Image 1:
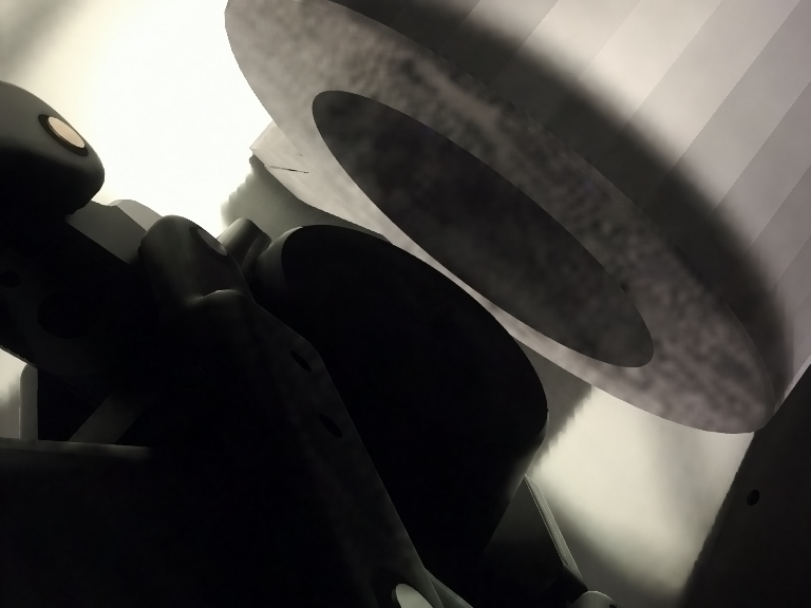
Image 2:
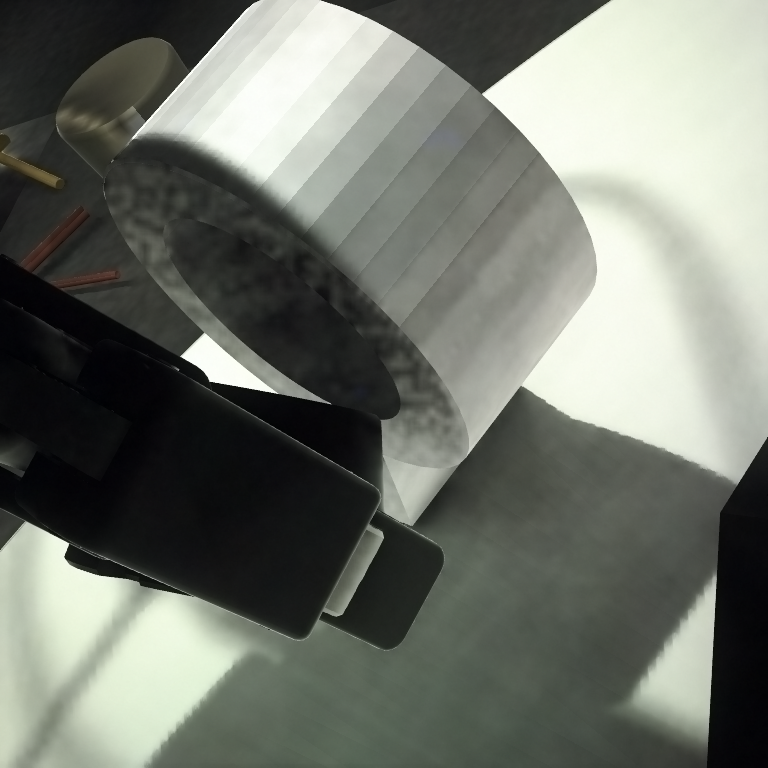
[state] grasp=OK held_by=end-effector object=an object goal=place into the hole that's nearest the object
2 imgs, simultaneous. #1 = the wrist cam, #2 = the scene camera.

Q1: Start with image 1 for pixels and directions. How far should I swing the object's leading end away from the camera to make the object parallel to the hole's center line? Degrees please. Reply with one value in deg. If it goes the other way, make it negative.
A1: 31.1
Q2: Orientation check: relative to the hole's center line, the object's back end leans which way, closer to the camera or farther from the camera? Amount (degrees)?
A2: farther, 31.1°
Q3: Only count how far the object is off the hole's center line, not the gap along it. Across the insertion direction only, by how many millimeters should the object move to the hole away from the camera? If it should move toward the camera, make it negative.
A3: -6 mm
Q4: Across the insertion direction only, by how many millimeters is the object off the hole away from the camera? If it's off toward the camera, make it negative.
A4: +6 mm
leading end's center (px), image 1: [420, 324]
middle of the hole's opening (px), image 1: [474, 238]
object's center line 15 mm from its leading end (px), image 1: [365, 397]
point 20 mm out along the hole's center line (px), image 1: [384, 351]
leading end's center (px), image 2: [261, 394]
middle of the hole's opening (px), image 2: [280, 322]
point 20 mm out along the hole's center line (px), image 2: [216, 399]
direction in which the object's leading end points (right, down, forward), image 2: [0.18, -0.98, 0.05]
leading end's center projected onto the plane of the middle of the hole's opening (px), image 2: [303, 342]
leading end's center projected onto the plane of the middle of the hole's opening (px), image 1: [476, 253]
